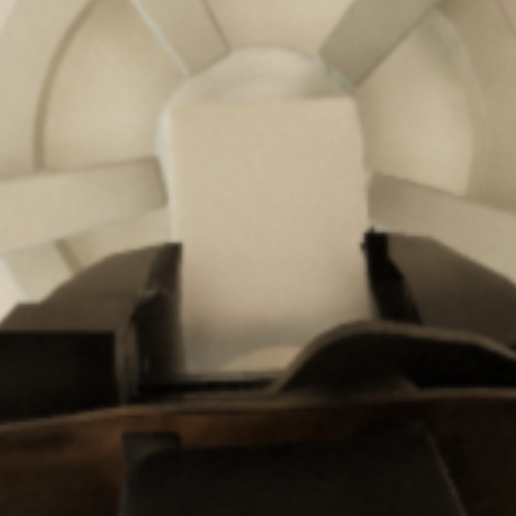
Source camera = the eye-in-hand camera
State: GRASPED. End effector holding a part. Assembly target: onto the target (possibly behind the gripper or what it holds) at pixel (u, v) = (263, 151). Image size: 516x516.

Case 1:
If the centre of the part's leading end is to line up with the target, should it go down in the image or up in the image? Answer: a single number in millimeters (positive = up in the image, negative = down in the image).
+4.3

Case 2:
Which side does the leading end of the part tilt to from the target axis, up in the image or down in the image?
up

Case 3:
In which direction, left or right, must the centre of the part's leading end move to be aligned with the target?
right

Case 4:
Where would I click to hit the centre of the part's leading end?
[263, 182]

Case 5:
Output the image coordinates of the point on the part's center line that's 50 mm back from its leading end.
[277, 350]

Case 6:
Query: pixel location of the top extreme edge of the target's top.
[263, 73]

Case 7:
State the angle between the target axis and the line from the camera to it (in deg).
6 degrees

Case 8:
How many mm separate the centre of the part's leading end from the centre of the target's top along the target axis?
Hard to tell when looking along the axis: roughly 9 to 30 mm. A side view would help.

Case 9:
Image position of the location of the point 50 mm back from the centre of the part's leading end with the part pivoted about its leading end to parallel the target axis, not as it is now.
[285, 222]

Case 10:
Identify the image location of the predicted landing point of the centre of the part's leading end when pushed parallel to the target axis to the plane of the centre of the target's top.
[257, 170]
